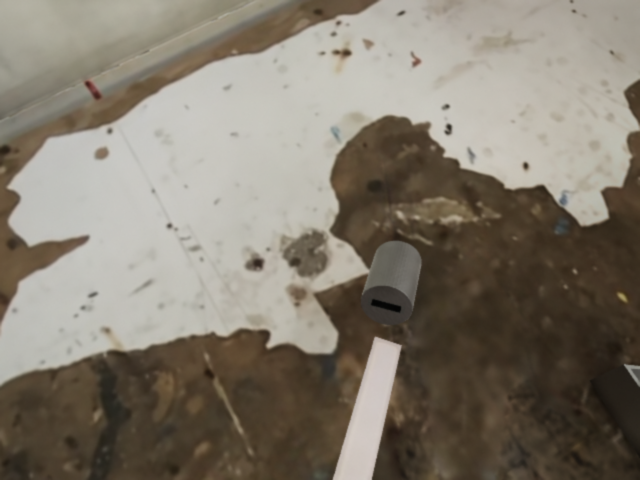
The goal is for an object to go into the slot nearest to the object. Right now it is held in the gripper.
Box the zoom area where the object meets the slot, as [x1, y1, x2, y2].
[320, 270, 520, 470]
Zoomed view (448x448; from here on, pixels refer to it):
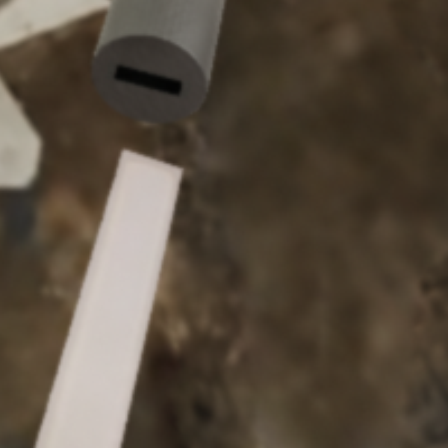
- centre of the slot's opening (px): [148, 80]
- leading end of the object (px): [151, 162]
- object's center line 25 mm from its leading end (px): [133, 231]
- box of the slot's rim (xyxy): [114, 64, 183, 95]
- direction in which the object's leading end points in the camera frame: [0.28, -0.50, 0.82]
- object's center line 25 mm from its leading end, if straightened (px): [134, 236]
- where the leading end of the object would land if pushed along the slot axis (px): [168, 90]
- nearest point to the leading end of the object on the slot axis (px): [129, 152]

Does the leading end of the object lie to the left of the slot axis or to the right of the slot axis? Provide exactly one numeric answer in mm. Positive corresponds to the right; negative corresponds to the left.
6

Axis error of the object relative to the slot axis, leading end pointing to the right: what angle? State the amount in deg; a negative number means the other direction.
1

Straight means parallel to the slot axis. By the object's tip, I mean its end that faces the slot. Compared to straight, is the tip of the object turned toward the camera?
No

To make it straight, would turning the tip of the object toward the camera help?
Yes

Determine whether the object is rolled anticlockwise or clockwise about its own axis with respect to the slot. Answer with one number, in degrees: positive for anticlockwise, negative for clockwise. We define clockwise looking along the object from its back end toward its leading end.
-4

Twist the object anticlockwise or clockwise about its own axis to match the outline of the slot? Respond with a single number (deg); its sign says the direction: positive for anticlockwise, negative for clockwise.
4
